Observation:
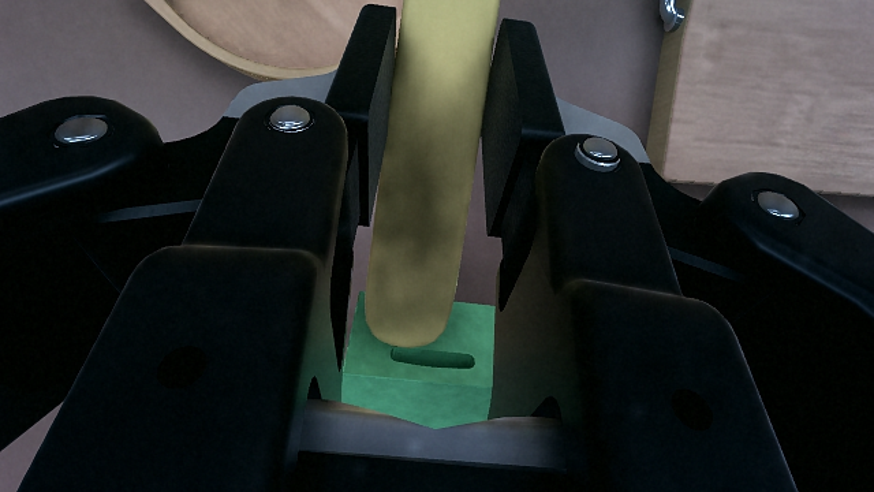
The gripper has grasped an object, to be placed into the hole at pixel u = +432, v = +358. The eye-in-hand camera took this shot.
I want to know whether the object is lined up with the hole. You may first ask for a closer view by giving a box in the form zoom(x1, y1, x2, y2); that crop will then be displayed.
zoom(130, 10, 570, 450)
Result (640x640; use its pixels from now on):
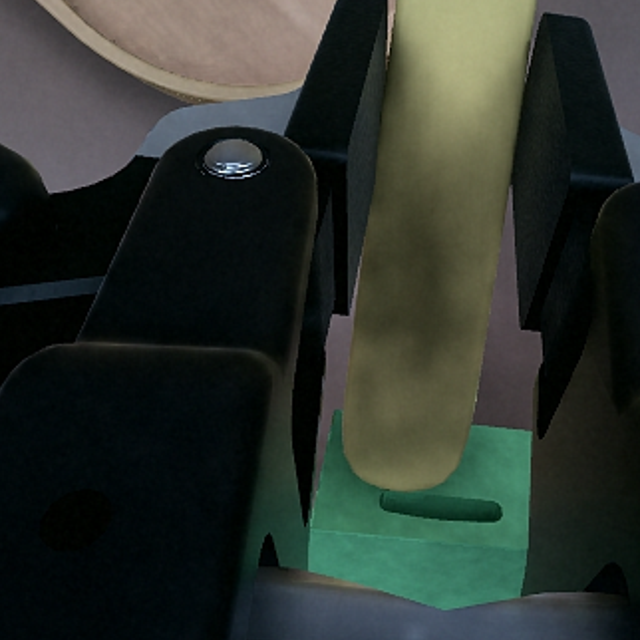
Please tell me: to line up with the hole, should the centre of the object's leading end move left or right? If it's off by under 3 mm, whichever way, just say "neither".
Right
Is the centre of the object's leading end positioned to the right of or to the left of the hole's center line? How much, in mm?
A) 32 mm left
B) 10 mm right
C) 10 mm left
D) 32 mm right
C
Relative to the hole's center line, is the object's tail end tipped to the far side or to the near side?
Far side
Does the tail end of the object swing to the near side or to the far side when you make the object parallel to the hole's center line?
Near side
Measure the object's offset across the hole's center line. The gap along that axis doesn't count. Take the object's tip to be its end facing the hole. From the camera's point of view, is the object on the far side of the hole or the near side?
The far side
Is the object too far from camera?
Yes
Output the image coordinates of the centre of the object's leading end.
(397, 487)
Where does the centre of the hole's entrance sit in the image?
(441, 507)
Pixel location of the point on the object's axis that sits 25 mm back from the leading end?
(411, 395)
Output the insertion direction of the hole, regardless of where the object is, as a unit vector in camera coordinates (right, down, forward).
[-0.15, 0.75, 0.65]
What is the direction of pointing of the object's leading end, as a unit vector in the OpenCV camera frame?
[-0.15, 0.81, 0.57]
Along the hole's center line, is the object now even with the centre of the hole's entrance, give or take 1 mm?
Yes
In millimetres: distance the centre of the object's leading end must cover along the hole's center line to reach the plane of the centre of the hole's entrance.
1 mm
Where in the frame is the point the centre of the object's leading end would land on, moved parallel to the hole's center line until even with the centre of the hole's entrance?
(397, 490)
